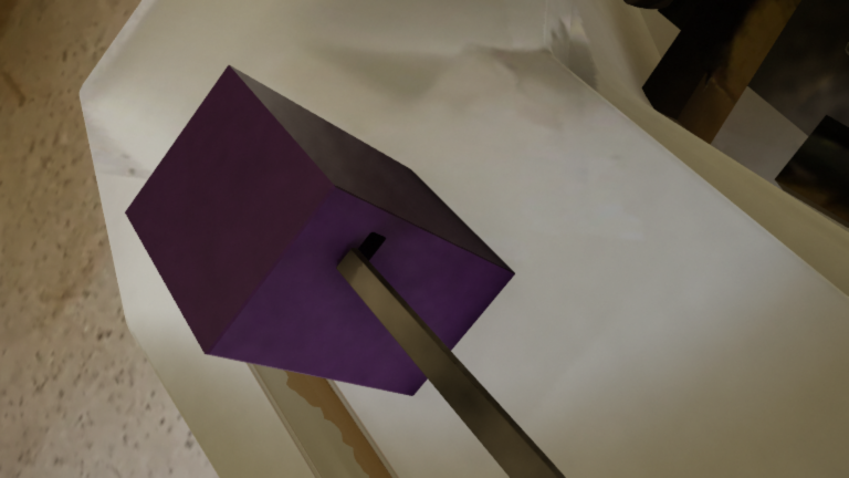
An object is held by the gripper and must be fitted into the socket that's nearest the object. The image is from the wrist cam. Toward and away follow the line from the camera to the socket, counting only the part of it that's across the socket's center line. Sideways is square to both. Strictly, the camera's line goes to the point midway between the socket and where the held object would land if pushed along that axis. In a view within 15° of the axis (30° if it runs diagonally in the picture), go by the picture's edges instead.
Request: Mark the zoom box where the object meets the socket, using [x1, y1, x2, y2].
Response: [260, 180, 460, 380]
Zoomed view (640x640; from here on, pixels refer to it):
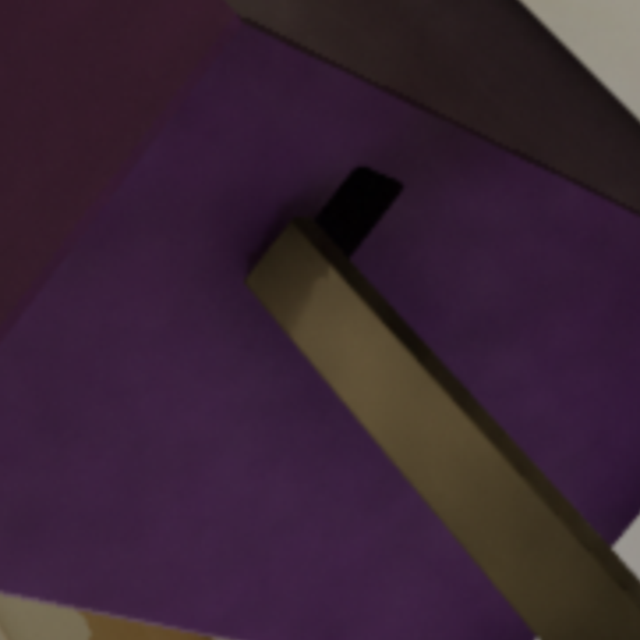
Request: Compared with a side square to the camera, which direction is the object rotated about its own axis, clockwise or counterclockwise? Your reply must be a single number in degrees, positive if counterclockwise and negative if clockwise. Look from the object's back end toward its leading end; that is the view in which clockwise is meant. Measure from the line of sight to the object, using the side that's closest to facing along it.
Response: 26
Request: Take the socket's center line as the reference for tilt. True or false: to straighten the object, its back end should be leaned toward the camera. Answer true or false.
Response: true
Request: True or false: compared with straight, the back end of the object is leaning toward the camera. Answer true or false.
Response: false
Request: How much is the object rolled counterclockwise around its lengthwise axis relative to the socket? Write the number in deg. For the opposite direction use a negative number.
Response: 7
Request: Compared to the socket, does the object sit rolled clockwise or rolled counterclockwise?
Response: Counterclockwise
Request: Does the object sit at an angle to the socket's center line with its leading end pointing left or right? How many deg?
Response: Left, 1°
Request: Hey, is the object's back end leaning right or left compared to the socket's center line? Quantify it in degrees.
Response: Right, 1°
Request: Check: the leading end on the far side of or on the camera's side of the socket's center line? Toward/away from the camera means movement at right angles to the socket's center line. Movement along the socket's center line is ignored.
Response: Camera's side
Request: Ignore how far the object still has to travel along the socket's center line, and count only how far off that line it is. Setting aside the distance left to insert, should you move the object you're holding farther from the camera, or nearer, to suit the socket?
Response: Farther
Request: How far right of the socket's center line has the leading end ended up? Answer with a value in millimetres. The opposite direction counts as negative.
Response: -4
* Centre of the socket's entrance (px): [339, 229]
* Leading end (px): [277, 249]
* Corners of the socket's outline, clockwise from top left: [357, 163], [407, 184], [321, 294], [270, 275]
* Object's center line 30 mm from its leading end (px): [559, 577]
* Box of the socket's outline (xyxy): [270, 163, 407, 294]
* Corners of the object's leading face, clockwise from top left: [290, 217], [314, 216], [263, 280], [240, 281]
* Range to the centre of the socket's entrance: 17.9 cm
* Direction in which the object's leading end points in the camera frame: [-0.64, -0.69, 0.35]
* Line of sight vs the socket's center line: 51°
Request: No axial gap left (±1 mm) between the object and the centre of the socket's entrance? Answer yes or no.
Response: Yes
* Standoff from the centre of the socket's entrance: 1 mm
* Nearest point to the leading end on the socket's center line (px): [344, 236]
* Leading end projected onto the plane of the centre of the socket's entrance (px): [271, 242]
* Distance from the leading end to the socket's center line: 5 mm
